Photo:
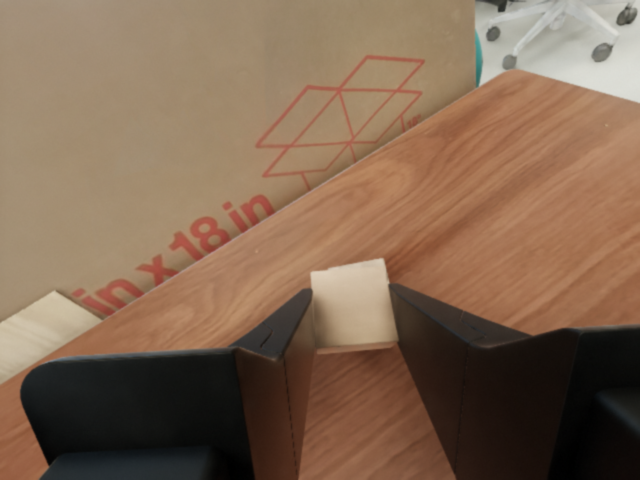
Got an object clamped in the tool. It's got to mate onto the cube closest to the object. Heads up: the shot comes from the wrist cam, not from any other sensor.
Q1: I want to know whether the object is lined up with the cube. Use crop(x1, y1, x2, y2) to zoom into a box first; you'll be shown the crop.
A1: crop(200, 170, 460, 430)
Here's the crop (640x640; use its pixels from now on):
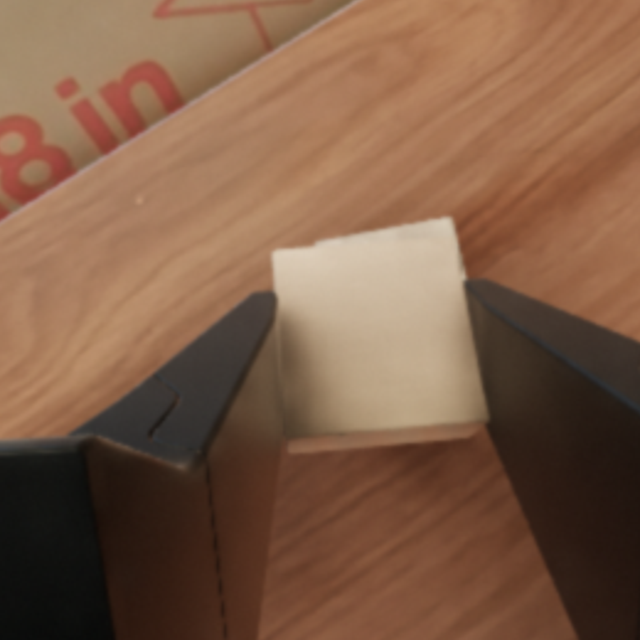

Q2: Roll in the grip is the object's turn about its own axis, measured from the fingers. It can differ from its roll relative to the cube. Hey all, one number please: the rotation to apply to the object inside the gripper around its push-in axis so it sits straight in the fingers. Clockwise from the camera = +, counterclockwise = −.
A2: 2°

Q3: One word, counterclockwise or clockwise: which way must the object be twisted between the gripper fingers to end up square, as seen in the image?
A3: clockwise

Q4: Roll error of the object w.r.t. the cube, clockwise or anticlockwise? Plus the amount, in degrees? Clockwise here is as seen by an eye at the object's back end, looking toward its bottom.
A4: 0°

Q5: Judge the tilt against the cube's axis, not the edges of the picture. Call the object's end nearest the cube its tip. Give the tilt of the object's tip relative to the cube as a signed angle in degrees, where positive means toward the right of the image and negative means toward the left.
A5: -11°

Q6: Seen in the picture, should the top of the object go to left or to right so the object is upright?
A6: left

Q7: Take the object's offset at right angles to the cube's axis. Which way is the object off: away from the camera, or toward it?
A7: toward

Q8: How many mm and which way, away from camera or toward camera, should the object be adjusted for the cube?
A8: 14 mm away from the camera.

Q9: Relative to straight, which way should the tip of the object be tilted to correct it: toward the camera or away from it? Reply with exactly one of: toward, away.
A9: toward

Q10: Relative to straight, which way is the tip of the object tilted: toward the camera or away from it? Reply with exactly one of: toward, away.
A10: away

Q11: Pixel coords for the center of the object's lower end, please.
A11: (368, 356)

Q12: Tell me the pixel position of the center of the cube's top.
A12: (391, 292)

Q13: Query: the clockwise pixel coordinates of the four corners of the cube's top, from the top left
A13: (313, 240), (451, 213), (484, 353), (325, 378)

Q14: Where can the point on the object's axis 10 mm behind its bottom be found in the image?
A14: (372, 340)

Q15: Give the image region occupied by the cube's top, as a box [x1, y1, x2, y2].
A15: [313, 213, 484, 378]

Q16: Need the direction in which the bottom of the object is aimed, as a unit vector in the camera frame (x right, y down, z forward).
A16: [0.03, 0.49, 0.87]

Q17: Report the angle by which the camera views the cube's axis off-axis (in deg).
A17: 26°

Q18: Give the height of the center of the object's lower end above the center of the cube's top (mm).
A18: 10 mm

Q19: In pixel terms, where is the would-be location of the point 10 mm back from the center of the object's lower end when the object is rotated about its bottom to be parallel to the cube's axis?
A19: (356, 333)

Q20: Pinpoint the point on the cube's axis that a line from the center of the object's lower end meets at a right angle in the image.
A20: (382, 267)

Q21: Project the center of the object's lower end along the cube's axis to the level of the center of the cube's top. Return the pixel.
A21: (378, 376)
